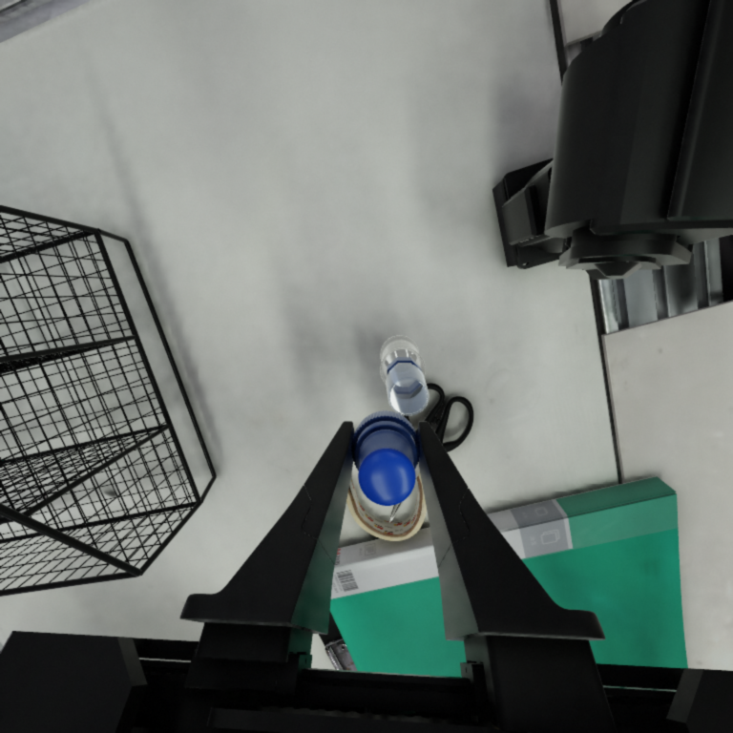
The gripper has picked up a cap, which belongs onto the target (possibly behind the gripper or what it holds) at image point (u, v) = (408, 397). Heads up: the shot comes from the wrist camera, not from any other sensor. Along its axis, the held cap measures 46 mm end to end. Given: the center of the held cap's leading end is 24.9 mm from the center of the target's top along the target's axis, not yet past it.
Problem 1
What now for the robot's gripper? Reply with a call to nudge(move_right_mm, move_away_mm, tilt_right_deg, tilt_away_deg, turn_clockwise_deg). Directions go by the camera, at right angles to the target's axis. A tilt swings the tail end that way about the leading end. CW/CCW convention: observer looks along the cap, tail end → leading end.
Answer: nudge(12.7, -11.4, -2, 12, 0)

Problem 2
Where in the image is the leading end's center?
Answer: (385, 442)

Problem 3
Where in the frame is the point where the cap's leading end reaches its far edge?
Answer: (388, 473)

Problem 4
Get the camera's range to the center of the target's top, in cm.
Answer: 16.7 cm

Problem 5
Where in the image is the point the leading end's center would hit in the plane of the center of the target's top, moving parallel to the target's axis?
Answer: (385, 420)

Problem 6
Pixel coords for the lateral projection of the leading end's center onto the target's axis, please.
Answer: (412, 415)

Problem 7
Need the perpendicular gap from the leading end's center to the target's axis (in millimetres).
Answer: 17.0
